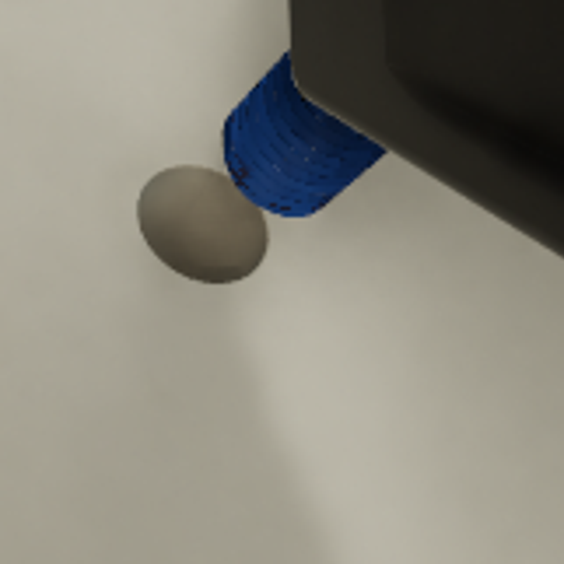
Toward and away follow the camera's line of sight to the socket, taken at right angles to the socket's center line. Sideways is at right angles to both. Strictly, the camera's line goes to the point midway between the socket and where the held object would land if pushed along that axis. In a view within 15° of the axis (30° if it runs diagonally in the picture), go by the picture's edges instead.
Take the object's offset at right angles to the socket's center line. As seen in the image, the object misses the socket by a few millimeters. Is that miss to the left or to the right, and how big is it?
To the right, 2 mm

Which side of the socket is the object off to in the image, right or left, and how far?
Right, 2 mm

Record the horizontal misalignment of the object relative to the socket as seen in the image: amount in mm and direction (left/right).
2 mm right

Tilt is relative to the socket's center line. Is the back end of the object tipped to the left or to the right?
right

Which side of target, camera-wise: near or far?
Far.

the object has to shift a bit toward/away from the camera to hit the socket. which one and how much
toward, 1 mm

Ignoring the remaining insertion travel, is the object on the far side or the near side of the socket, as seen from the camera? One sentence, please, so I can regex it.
It is on the far side.

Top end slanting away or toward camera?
toward

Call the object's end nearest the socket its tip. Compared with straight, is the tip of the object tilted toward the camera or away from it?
The tip is tilted 7° away from the camera.

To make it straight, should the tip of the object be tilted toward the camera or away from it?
The tip should be tilted 7° toward the camera.
